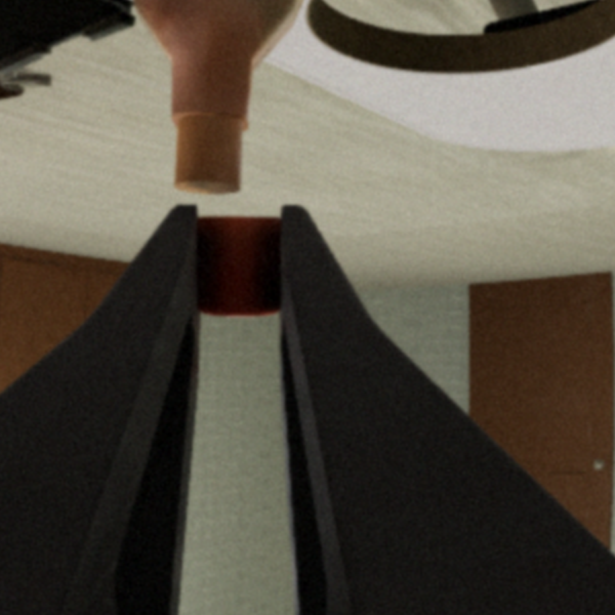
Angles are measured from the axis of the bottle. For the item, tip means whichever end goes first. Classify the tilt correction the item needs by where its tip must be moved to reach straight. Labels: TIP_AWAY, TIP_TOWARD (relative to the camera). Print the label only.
TIP_AWAY
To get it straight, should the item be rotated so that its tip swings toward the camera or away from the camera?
Away from the camera
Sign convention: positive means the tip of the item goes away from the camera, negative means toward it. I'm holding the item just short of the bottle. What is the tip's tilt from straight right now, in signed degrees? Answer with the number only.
-8
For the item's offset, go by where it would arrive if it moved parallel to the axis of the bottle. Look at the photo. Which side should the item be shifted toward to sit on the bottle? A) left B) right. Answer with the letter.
A
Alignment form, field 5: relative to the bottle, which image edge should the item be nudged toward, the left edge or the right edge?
Left edge
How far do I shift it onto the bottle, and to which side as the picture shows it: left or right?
5 mm to the left
